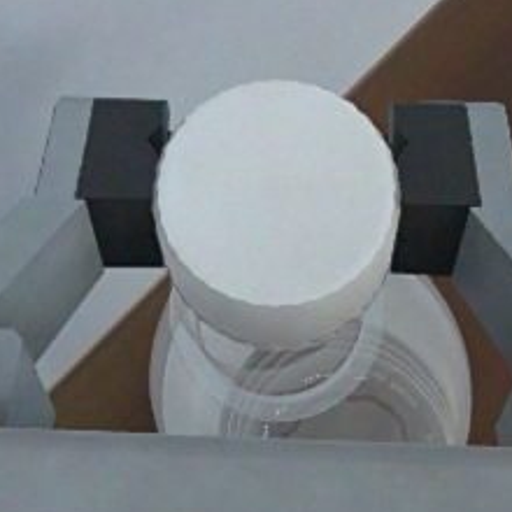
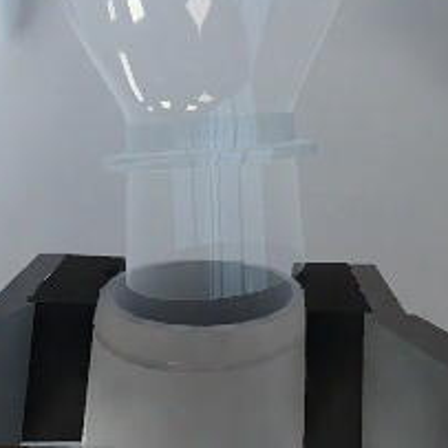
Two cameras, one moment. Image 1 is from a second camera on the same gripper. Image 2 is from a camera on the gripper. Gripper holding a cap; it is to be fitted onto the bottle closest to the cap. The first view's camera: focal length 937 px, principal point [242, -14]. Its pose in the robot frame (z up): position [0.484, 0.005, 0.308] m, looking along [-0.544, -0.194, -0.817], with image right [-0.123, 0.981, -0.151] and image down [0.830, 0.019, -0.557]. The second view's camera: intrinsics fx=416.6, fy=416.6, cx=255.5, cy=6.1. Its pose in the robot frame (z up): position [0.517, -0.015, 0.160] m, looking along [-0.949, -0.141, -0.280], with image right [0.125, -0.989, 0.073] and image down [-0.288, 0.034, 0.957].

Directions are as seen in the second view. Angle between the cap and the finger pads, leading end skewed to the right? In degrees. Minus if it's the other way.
0
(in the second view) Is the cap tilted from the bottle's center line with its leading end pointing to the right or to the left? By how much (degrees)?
right, 6°
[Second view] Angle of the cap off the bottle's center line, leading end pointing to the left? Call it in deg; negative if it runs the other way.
-6
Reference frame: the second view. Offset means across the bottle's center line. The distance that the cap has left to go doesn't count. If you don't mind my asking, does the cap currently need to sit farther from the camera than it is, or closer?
closer
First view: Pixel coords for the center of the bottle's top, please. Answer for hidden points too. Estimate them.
[275, 300]
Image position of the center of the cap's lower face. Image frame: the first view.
[277, 234]
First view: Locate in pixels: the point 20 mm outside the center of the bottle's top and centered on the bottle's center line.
[257, 258]
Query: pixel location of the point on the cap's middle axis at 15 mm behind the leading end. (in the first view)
[275, 194]
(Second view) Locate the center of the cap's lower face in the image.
[204, 286]
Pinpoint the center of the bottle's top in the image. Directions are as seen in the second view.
[213, 161]
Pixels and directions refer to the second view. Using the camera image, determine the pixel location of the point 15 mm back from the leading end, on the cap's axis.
[197, 406]
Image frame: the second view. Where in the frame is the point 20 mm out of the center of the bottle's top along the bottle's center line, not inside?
[219, 308]
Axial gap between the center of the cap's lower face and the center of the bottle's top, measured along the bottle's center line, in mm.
18 mm
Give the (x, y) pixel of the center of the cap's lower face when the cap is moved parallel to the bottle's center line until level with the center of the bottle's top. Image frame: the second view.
[200, 161]
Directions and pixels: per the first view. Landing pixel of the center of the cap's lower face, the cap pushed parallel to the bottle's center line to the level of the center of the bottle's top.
[291, 275]
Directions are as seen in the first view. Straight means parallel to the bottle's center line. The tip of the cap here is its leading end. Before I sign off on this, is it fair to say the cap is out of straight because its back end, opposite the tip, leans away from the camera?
No
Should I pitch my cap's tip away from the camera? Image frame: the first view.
No.
